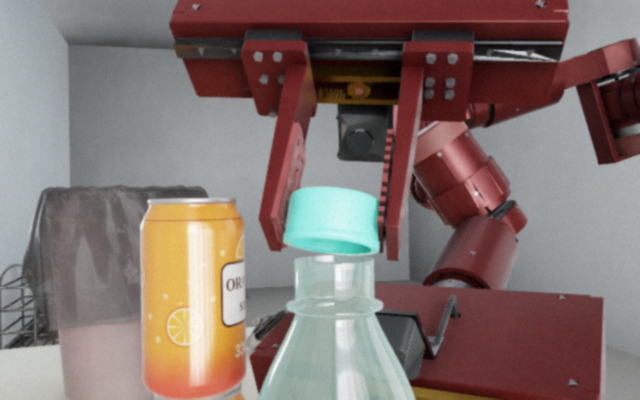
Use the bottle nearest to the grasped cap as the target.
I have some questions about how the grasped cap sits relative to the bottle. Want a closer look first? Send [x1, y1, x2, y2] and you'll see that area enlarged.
[240, 170, 410, 340]
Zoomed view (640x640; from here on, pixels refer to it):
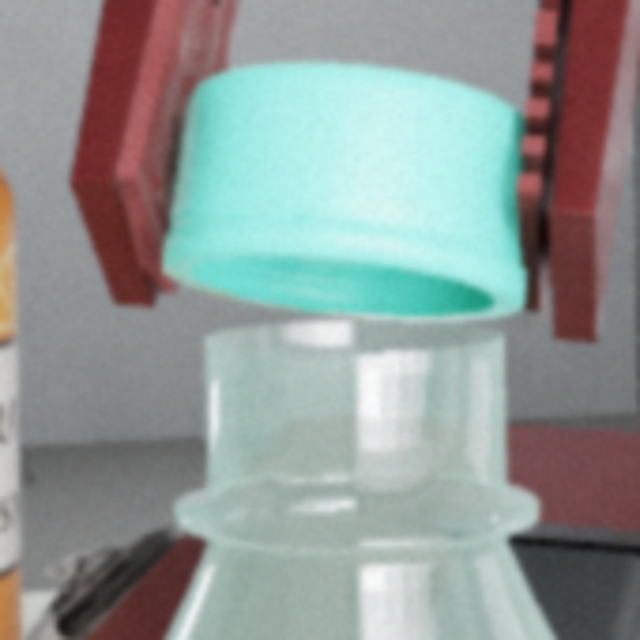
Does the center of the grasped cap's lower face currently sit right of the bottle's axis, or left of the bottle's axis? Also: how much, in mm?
1.0 mm left
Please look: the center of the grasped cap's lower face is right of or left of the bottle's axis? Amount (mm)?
1.0 mm left
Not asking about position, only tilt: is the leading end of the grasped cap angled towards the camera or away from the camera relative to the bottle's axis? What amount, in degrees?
14 degrees towards
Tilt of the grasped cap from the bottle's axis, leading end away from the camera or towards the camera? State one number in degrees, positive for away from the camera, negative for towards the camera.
-14
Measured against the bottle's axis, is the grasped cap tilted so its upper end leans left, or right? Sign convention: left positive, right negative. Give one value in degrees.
-7
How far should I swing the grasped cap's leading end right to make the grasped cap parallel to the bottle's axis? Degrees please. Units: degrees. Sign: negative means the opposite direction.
7
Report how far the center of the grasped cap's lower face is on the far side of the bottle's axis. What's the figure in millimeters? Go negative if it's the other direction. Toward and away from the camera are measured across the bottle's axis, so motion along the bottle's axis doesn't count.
-2.2
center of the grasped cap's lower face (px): (342, 288)
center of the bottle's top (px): (356, 497)
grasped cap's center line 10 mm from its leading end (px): (352, 182)
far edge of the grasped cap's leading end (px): (338, 315)
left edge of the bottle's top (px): (174, 500)
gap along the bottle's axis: 19.6 mm
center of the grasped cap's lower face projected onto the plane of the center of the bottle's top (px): (345, 502)
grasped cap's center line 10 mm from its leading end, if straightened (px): (340, 179)
